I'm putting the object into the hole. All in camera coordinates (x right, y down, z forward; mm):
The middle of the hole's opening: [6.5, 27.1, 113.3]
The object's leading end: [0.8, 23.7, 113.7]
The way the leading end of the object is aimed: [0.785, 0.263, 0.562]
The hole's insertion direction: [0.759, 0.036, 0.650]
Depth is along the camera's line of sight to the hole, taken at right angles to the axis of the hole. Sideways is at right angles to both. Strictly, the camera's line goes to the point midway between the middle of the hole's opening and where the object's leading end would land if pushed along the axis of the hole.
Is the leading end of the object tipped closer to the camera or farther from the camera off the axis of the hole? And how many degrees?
1° closer

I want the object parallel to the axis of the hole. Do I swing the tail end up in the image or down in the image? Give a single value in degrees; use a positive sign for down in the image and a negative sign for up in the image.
14

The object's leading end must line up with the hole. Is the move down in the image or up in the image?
Down

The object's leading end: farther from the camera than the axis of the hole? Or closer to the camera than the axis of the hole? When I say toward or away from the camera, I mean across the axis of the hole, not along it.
Farther
